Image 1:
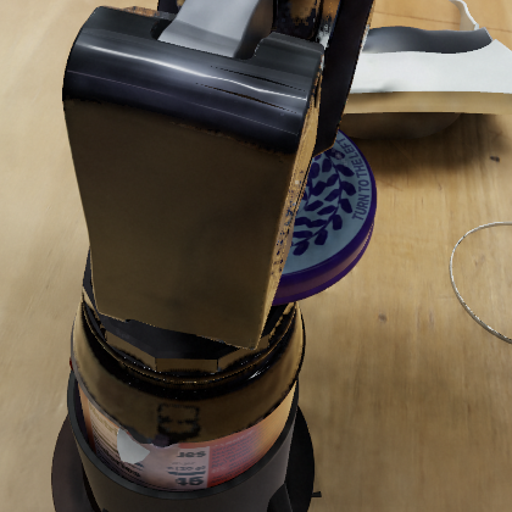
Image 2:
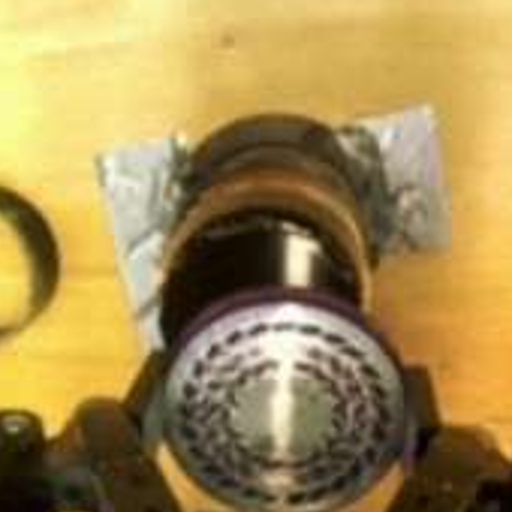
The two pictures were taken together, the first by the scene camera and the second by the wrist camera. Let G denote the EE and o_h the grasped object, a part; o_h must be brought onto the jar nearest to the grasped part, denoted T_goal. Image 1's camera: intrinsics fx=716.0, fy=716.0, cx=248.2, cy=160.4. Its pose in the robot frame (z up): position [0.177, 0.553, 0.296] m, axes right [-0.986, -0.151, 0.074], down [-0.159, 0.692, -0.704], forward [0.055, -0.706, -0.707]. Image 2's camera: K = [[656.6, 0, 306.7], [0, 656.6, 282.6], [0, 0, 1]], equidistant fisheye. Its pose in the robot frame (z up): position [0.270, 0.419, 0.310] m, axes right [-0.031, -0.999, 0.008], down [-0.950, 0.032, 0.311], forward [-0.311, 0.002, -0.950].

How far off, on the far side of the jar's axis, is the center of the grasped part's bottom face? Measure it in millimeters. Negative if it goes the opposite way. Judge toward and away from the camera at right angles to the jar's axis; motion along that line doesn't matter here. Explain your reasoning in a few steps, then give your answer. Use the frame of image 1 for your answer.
Image 1: leading end at (248, 202), jar at (191, 264)
Image 2: leading end at (284, 403), jar at (259, 327)
Let g be the gap along the axis, d the offset away from image 1's camera, and s the offset to the right in image 1
s ≈ 14.3 mm
In image 1 it looks 16.5 mm out along the axis: 0.6 g + 0.8 d - 0.05 s = 16.5
In image 2 it looks 9.9 mm across the axis (right is positive): 0.95 d + 0.33 s = 9.9
Solving: g = 21.4 mm, d = 5.5 mm
=> 5.5
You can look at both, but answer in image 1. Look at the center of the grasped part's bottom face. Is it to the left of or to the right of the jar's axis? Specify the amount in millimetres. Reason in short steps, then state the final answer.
Leading end at (248, 202), jar at (191, 264)
Gap along the axis ≈ 21.5 mm
Pushed straight on, it lands at (243, 252)
Its miss has a component of 50.8 px right
Scale that way ≈ 3.55 px/mm
Offset = 50.8 / 3.55 = 14.3 mm
=> Right, 14.3 mm
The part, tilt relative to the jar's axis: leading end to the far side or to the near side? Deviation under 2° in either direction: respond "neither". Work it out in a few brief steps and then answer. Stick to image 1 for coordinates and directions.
If it were straight, the part would be seen about 42° from end-on
It's seen about 42° from end-on
Its tail end leans 42 - 42 = 0°
=> neither
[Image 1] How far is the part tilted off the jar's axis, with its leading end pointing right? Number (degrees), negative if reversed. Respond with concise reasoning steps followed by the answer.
Leading end at (248, 202)
10 mm back along its center line: (250, 175)
If it were straight, that would be at (251, 176)
The difference has a component of 1.0 px left
At about 3.93 px/mm, that's 1.0 / 3.93 = 0.3 mm
Its tail end leans asin(0.3 / 10) = 2° that way, so its leading end points right
=> 2
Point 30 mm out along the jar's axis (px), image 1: (193, 192)
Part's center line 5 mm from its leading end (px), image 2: (284, 412)
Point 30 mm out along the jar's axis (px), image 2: (251, 372)
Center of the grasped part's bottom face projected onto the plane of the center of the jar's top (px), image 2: (286, 368)
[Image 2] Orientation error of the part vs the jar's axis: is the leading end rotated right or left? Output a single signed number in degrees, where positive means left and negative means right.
0
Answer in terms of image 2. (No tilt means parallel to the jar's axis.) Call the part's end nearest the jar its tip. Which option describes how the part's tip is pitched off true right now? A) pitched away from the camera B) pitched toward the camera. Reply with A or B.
A
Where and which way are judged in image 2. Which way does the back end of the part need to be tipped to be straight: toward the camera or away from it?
The back end needs to be tipped away from the camera.
